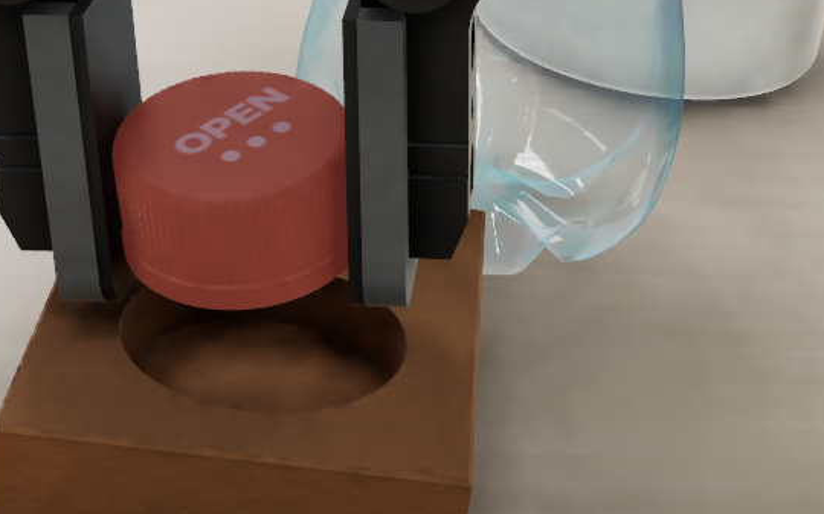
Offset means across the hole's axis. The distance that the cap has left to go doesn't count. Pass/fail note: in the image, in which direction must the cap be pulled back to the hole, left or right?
Right

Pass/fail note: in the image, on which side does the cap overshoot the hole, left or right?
Left

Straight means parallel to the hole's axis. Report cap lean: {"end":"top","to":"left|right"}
{"end":"top","to":"left"}

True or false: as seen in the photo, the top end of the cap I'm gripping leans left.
True

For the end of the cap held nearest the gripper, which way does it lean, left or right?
left

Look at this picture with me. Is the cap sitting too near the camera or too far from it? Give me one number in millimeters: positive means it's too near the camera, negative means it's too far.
-4.0 mm

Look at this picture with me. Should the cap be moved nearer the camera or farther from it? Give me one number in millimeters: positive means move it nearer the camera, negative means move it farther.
+4.0 mm

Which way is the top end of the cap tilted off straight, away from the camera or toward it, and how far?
Toward the camera, 9 degrees

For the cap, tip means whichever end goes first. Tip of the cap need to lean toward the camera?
Yes

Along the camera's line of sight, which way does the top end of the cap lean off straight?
Toward the camera
